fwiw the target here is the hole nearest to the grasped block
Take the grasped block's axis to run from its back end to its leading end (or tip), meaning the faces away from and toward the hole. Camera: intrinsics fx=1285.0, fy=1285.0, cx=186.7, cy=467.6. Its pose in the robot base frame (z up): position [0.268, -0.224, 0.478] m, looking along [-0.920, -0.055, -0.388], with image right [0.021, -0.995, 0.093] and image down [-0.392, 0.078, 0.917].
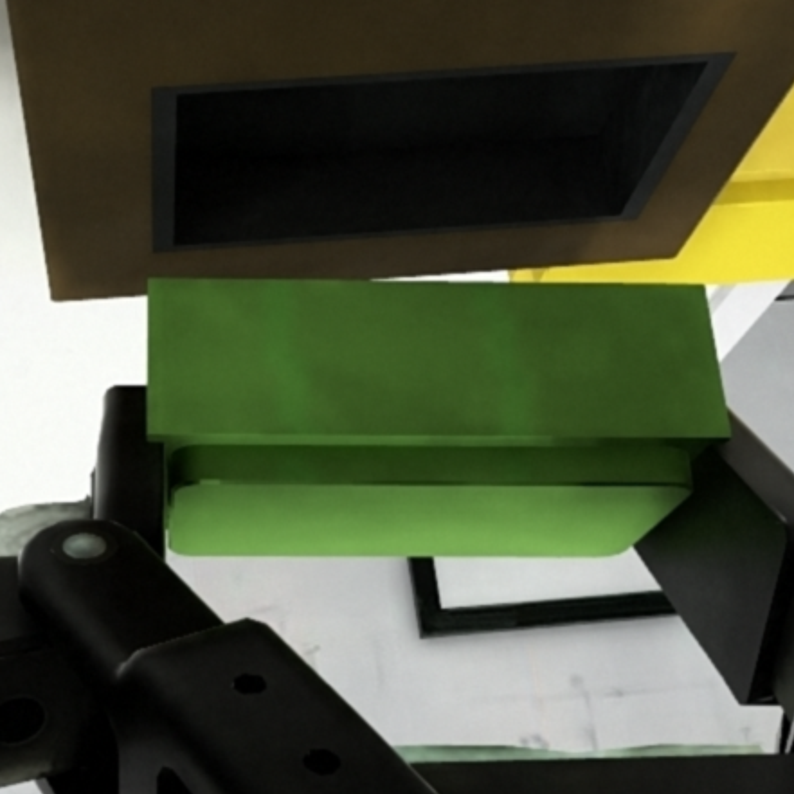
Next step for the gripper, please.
Swing the grasped block's back end 5.1° to the right, pivoting on its leading end. Shift the grasped block 6.5 mm to the right and 1.2 mm toward the viewer. Then push it straight in.

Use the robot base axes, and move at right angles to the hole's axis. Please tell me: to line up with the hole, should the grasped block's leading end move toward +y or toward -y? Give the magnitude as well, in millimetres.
-y, 6.0 mm

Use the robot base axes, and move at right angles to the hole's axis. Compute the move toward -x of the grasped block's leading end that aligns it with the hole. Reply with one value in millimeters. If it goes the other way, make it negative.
-3.0

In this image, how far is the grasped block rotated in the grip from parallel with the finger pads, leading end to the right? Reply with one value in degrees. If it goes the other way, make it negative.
0.2

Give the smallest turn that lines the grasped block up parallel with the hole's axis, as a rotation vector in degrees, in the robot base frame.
[5, 2, 0]

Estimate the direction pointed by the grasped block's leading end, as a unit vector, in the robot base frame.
[0.03, -0.09, -1.00]

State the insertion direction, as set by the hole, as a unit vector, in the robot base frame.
[0.00, 0.00, -1.00]

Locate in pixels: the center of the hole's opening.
(420, 160)

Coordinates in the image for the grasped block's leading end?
(402, 344)

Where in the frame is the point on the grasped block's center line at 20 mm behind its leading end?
(413, 493)

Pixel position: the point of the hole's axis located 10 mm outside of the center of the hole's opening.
(433, 225)

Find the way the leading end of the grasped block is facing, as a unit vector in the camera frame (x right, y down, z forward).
[-0.01, -0.93, 0.37]

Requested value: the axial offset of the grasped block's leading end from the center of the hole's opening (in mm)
25.3 mm

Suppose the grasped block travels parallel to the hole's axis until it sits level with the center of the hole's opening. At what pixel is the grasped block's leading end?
(372, 177)
